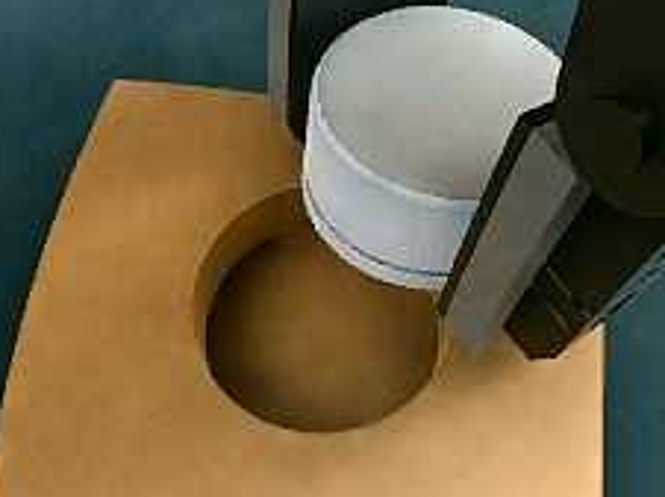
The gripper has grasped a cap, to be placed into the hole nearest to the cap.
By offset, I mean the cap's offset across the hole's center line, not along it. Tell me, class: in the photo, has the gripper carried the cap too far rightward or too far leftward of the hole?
It has carried it too far rightward.
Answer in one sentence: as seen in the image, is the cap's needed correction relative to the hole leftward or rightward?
Its needed correction is leftward.
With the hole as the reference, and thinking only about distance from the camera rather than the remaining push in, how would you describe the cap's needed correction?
Closer to the camera
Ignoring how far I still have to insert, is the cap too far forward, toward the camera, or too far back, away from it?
It's too far back.
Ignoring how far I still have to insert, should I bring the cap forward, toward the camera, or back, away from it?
I should bring it forward.
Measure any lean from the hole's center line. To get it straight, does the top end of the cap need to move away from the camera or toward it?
Toward
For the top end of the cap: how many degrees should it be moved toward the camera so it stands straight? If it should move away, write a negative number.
+4.1°
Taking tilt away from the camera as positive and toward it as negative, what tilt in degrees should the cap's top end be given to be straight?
-4.1°
